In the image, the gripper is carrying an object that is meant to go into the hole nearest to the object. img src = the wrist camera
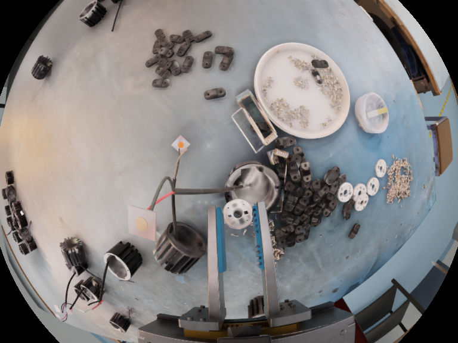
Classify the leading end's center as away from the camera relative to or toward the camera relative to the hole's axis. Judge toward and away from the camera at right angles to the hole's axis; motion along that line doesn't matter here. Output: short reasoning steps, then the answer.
Leading end at (237, 213), hole at (253, 192)
Gap along the axis ≈ 10.9 mm
Pushed straight in, it lands at (237, 209)
Its miss has a component of 14.9 px away from the camera
Scale that way ≈ 1.07 px/mm
Offset = 14.9 / 1.07 = 13.9 mm
So: away
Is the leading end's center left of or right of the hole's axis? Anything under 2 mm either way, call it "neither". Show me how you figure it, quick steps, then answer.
Leading end at (237, 213), hole at (253, 192)
Gap along the axis ≈ 10.9 mm
Pushed straight in, it lands at (237, 209)
Its miss has a component of 17.6 px left
Scale that way ≈ 1.13 px/mm
Offset = 17.6 / 1.13 = 15.6 mm
So: left
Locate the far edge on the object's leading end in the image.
(239, 228)
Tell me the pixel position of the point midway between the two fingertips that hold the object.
(237, 210)
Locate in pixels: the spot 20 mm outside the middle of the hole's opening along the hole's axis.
(255, 199)
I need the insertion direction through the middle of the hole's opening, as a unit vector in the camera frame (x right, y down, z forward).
[0.06, -0.13, 0.99]
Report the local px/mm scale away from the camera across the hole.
1.1
